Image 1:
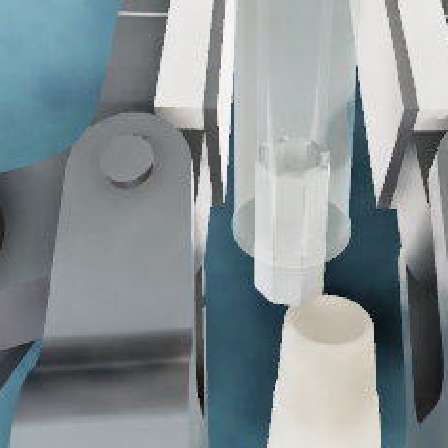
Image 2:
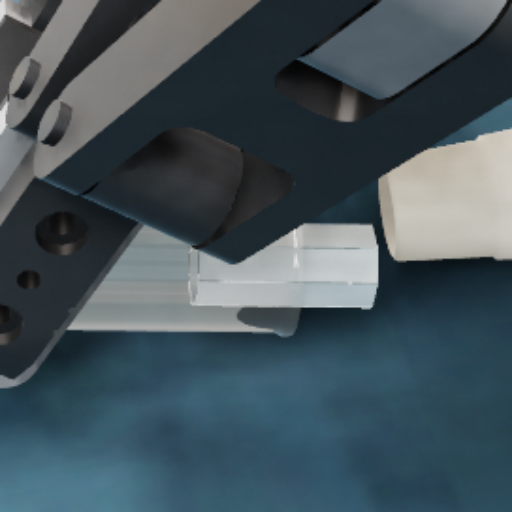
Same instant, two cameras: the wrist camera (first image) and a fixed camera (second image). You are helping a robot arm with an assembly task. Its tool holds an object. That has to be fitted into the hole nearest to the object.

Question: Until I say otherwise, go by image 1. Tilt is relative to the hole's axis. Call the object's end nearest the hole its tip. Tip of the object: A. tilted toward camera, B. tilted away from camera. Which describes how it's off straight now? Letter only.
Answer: B
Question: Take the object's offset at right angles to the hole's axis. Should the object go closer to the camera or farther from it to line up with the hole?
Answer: Closer
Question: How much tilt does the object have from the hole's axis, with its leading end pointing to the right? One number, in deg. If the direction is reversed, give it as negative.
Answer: 0
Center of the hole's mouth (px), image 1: (328, 318)
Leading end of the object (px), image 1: (289, 279)
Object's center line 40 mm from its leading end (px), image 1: (295, 67)
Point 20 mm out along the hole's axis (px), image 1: (332, 204)
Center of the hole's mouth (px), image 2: (387, 210)
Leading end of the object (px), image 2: (368, 266)
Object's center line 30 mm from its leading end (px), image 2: (153, 263)
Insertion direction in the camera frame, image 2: [0.99, -0.13, -0.02]
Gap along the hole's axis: 0.40 cm
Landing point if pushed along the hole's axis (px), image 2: (396, 262)
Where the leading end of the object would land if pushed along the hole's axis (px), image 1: (289, 301)
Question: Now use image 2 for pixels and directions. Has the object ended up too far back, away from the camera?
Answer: No
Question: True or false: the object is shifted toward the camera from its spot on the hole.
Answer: True
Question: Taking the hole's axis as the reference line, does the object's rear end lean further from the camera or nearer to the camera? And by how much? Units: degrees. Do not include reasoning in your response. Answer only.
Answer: Nearer, 7°
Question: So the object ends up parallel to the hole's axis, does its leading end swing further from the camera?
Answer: No
